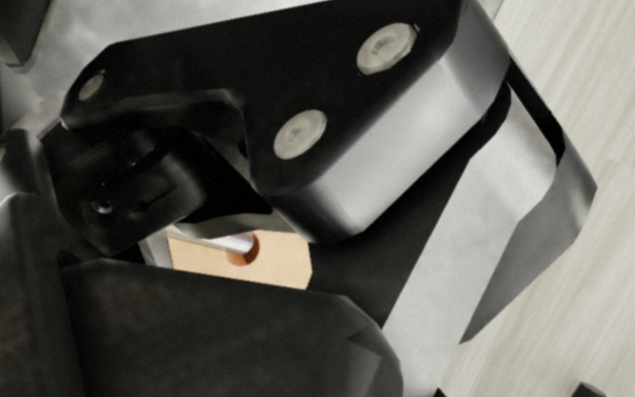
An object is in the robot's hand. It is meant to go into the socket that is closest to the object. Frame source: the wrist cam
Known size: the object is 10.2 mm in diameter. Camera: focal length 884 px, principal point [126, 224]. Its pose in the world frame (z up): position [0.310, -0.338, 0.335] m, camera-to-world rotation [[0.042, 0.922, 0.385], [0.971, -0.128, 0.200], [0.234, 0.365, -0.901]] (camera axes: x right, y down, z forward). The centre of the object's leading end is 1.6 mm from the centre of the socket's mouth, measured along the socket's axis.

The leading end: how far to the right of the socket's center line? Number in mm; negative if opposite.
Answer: +0.2
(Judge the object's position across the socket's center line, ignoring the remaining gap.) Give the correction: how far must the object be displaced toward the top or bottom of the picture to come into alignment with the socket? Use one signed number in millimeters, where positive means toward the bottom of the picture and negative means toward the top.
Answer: +2.3 mm
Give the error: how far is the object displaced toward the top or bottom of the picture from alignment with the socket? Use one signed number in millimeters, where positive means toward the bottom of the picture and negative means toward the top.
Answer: -2.3 mm
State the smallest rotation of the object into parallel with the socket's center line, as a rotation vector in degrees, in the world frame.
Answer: [0, 0, 0]
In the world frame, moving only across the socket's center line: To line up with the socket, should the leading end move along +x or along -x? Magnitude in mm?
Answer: +x, 2.1 mm
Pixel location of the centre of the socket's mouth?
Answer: [240, 246]
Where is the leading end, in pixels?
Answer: [239, 240]
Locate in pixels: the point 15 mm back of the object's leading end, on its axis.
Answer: [228, 236]
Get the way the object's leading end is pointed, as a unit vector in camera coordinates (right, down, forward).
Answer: [0.37, 0.09, 0.93]
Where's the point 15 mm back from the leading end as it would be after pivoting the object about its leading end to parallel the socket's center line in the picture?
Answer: [228, 237]
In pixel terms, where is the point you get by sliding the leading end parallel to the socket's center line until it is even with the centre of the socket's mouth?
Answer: [240, 240]
